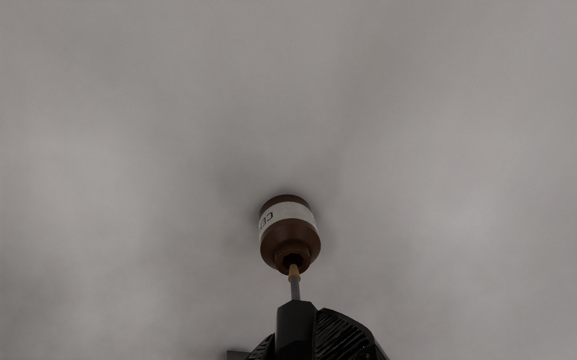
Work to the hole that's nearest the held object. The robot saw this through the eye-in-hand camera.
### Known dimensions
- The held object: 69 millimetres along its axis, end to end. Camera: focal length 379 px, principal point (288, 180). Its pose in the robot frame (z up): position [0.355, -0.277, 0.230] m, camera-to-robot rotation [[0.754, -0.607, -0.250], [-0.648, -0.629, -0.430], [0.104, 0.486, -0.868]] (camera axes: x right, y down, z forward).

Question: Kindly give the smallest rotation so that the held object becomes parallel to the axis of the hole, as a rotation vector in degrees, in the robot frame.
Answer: [7, -1, 0]

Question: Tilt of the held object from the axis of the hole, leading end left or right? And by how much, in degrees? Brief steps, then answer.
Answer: Leading end at (293, 265)
50 mm back along its center line: (298, 326)
If it were straight, that would be at (304, 333)
The difference has a component of 5.3 px left
At about 2.0 px/mm, that's 5.3 / 2.0 = 2.6 mm
Its tail end leans asin(2.6 / 50) = 3° that way, so its leading end points right
Final answer: right, 3°

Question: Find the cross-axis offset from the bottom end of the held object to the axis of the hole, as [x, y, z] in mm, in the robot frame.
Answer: [-0.1, -0.4, 0.0]

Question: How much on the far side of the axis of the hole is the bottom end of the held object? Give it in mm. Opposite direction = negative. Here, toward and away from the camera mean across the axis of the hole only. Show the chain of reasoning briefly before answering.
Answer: Leading end at (293, 265), hole at (293, 263)
Gap along the axis ≈ 2.6 mm
Pushed straight in, it lands at (292, 262)
Its miss has a component of 0.5 px to the near side
Scale that way ≈ 1.22 px/mm
Offset = 0.5 / 1.22 = 0.4 mm
Final answer: -0.4

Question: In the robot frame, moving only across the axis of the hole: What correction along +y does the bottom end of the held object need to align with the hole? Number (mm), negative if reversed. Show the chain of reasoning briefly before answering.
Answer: Move right ≈ 0.2 mm, along [0.84, -0.55, 0.00]
Move to the far side ≈ 0.4 mm, along [-0.55, -0.84, 0.00]
y: 0.2 × -0.55 + 0.4 × -0.84 = -0.4 mm
Final answer: -0.4

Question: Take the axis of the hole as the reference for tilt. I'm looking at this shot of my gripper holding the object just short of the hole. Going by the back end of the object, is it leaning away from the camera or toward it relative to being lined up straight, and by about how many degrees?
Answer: Toward the camera, 6°

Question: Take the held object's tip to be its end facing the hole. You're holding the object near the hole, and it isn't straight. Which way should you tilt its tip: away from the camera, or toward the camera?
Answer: toward
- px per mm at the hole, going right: 1.6
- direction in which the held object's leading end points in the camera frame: [-0.04, -0.40, 0.91]
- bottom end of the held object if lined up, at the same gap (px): (293, 265)
